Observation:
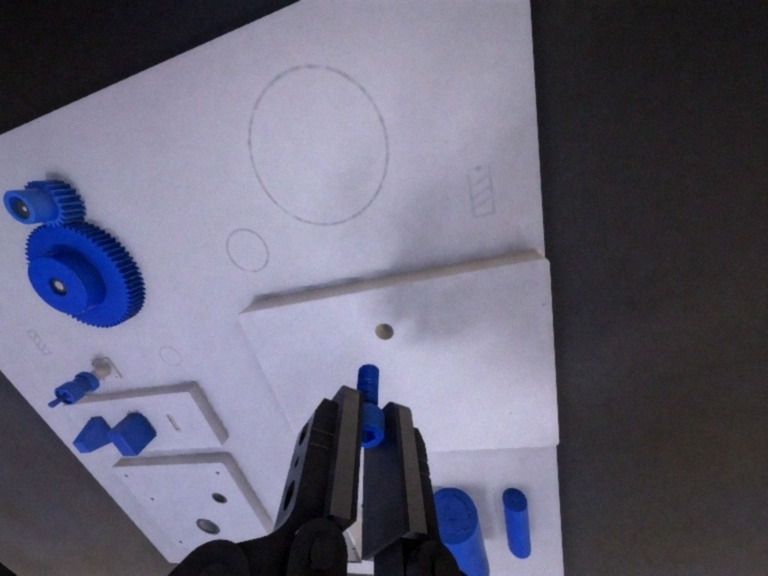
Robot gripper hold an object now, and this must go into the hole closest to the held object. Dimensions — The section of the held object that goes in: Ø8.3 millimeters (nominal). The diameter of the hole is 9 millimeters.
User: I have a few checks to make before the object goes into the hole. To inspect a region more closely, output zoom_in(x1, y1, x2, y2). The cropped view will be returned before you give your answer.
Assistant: zoom_in(280, 300, 440, 460)
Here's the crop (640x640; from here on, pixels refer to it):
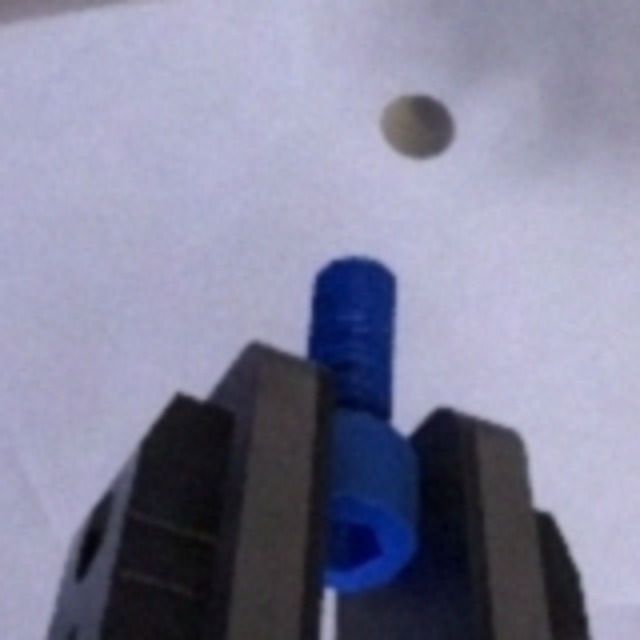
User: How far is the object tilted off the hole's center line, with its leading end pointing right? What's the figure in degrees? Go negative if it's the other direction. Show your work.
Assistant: Leading end at (355, 281)
20 mm back along its center line: (341, 456)
If it were straight, that would be at (309, 432)
The difference has a component of 37.3 px right
At about 11.6 px/mm, that's 37.3 / 11.6 = 3.2 mm
Its rear end leans asin(3.2 / 20) = 9° that way, so its leading end points left
So: -9
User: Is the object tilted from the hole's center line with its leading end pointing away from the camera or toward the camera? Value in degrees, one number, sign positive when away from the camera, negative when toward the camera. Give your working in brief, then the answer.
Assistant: If it were straight, the object would be seen about 41° from end-on
It's seen about 47° from end-on
Its rear end leans 47 - 41 = 6° away from the camera, so its leading end points toward the camera
So: -6
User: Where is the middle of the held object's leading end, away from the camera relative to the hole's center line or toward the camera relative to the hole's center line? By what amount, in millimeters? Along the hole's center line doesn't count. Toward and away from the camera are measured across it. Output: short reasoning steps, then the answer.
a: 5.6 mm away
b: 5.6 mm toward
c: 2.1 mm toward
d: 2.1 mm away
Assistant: Leading end at (355, 281), hole at (417, 127)
Gap along the axis ≈ 27.2 mm
Pushed straight in, it lands at (399, 137)
Its miss has a component of 14.4 px away from the camera
Scale that way ≈ 6.94 px/mm
Offset = 14.4 / 6.94 = 2.1 mm
So: d
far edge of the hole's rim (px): (408, 157)
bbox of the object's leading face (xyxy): [314, 252, 396, 310]
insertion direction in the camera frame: [0.15, -0.40, 0.91]
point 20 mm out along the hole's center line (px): (389, 227)
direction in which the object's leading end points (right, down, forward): [0.02, -0.52, 0.86]
